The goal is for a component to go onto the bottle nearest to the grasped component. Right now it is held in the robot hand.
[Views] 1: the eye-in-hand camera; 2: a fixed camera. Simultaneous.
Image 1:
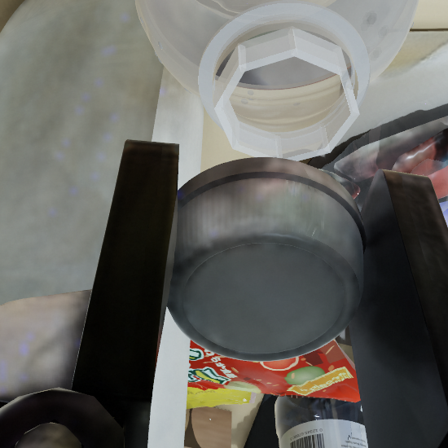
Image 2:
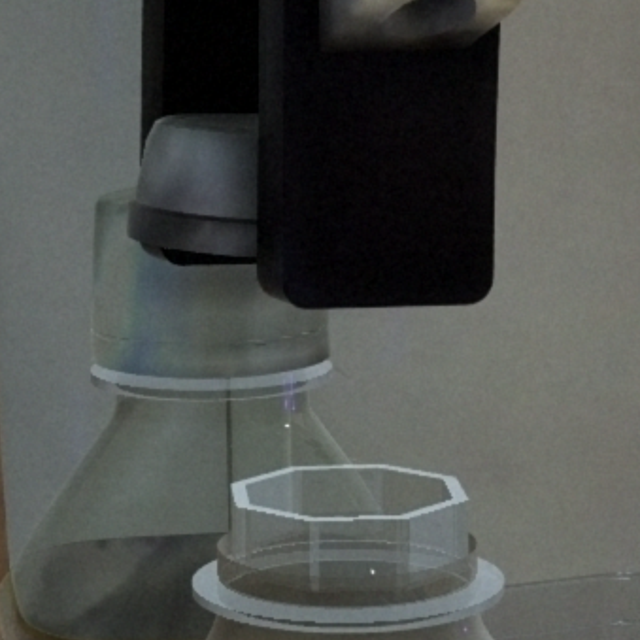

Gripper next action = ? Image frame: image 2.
Swing the component's tail end 4 deg to the left, pivoting on its leading end. Shift the component 7 mm to the right and 2 mm toward the viewer. Then slide it straight on.
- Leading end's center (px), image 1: (259, 240)
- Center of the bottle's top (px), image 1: (286, 111)
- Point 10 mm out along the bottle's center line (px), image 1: (291, 149)
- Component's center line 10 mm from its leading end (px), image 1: (263, 294)
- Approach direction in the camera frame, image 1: [0.03, -0.63, 0.77]
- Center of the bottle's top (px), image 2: (347, 490)
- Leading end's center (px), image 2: (277, 242)
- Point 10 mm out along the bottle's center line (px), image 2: (346, 393)
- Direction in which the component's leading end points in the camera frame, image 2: [-0.04, 0.98, 0.22]
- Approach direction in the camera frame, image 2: [0.03, 0.97, 0.25]
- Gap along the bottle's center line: 25 mm
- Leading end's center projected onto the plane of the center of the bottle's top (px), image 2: (281, 486)
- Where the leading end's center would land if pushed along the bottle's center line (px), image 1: (254, 132)
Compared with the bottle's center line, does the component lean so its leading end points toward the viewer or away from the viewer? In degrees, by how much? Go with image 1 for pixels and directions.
Away, 4 deg
